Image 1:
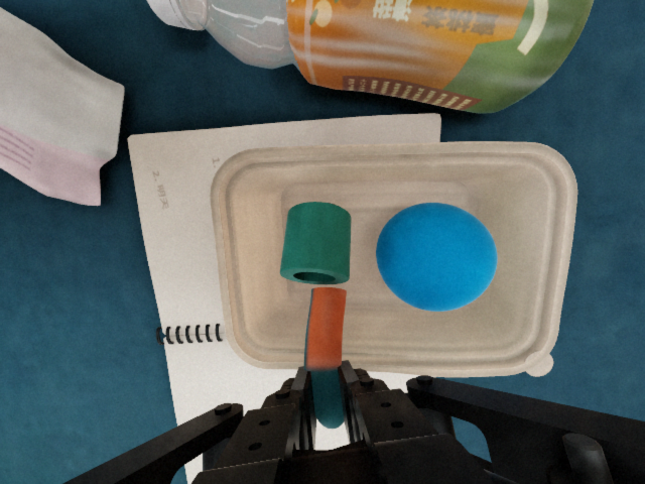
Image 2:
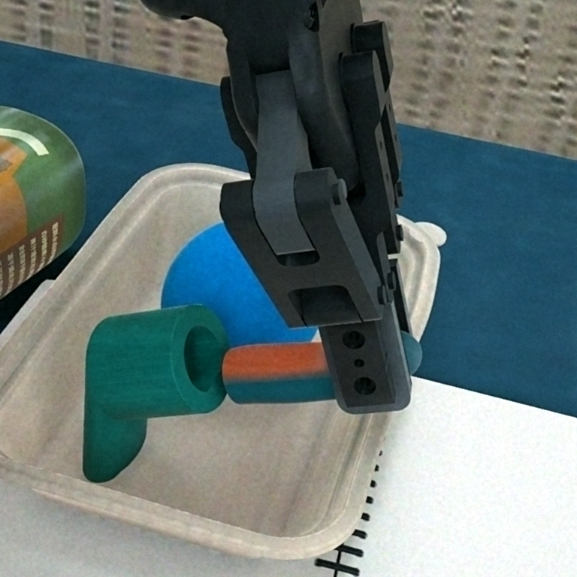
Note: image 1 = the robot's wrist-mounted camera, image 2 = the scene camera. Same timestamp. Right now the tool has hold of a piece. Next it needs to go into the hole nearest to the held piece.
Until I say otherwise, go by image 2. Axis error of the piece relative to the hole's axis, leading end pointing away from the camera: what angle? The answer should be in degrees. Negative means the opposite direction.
-1

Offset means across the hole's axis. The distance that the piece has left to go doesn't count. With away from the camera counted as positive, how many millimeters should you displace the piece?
-14 mm

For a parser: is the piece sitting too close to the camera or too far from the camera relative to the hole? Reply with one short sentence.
It is too far from the camera.
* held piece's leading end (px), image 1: (329,290)
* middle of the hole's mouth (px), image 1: (314,277)
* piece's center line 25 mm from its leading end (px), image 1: (326,340)
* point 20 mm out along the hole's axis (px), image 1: (310,319)
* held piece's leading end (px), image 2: (237,375)
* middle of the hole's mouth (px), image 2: (203,358)
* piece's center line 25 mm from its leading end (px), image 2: (306,369)
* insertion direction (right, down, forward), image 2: [-0.87, 0.13, 0.47]
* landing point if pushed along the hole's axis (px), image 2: (228,376)
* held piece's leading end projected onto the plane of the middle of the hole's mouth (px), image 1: (329,283)

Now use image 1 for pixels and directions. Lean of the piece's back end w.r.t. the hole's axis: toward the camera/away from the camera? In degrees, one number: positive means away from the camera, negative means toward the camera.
1
